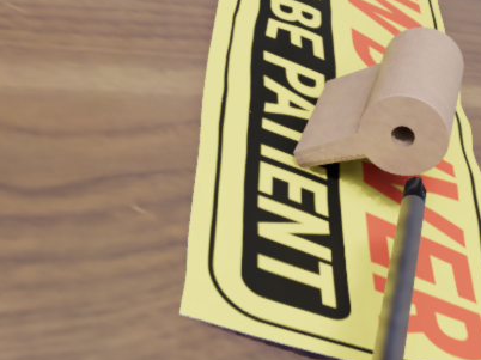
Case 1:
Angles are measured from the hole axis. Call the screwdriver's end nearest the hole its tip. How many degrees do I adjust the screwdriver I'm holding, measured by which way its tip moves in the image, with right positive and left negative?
2°

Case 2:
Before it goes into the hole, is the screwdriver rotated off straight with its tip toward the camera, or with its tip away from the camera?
It's rotated with its tip away from the camera.

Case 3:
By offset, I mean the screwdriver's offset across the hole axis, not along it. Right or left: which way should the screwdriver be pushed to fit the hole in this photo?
It should be pushed to the left.

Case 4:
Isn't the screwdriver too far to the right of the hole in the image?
Yes

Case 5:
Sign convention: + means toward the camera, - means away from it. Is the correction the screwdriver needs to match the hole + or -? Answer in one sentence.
The correction is -.
